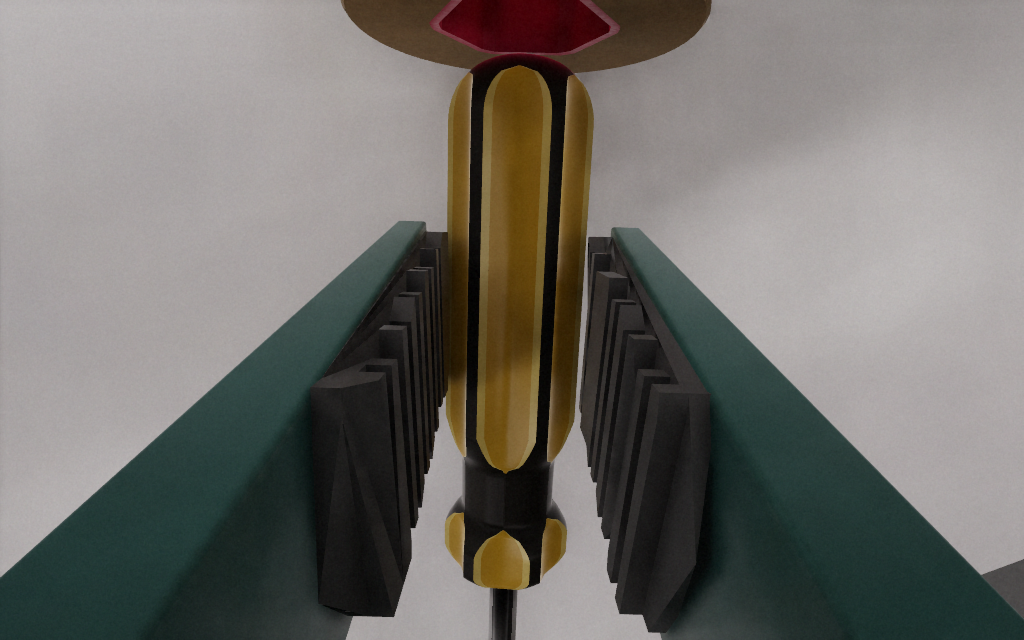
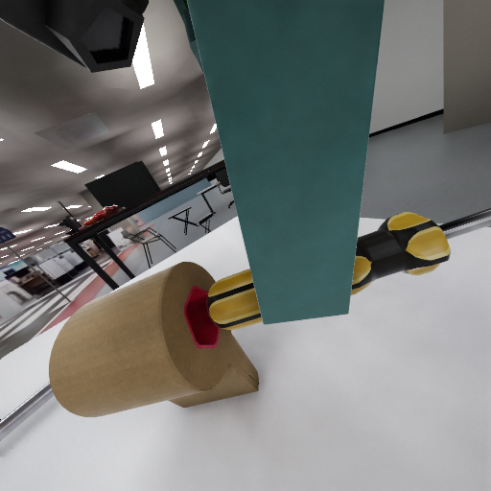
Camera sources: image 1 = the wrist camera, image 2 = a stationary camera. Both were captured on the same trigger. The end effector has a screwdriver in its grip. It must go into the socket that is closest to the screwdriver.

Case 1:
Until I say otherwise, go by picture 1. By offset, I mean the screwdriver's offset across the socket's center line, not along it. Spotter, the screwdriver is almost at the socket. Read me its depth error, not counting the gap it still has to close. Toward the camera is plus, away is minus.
+2.1 mm
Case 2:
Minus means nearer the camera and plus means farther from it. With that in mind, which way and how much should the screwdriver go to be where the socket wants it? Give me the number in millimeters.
+2.1 mm
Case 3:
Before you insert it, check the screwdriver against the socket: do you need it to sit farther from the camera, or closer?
Farther
